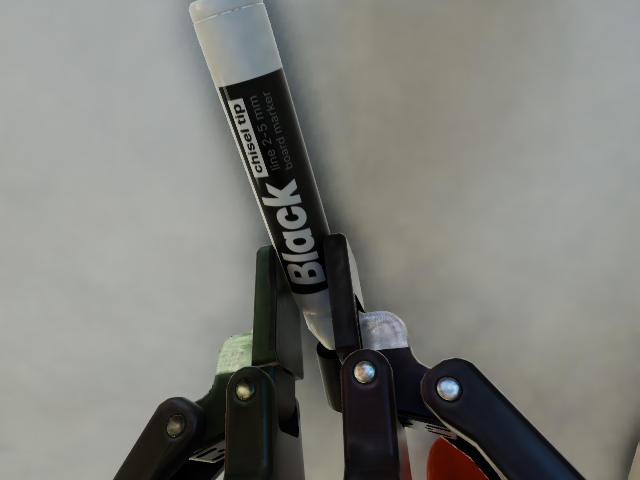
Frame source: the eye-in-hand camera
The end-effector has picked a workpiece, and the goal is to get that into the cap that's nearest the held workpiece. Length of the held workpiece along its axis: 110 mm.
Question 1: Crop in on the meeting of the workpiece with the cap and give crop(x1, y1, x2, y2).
crop(220, 170, 420, 370)
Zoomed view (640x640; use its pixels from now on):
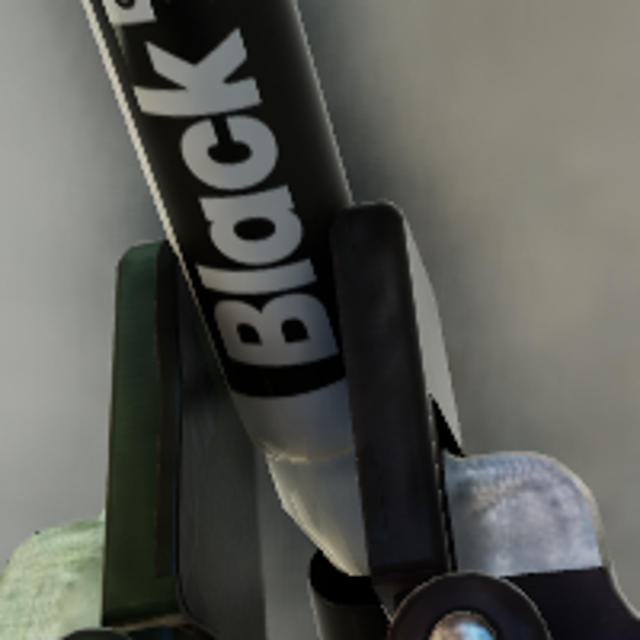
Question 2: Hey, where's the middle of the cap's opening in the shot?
(374, 560)
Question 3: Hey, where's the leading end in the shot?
(368, 549)
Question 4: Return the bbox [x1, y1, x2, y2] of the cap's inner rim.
[310, 517, 438, 606]
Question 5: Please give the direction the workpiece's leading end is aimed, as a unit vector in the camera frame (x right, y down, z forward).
[0.26, 0.85, 0.45]
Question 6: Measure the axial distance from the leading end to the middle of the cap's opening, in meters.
0.0018 m
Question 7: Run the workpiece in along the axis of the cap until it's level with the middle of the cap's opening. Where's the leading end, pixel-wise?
(371, 561)
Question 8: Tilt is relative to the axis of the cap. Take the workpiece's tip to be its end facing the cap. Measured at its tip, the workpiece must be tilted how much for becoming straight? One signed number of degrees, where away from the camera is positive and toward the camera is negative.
-2.7°
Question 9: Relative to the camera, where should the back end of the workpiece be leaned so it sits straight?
Away from the camera
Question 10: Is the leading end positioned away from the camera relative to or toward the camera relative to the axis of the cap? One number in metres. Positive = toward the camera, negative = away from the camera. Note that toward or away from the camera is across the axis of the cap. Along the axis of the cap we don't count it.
0.0002
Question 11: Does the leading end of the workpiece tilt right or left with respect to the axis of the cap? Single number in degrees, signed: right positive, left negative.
1.6
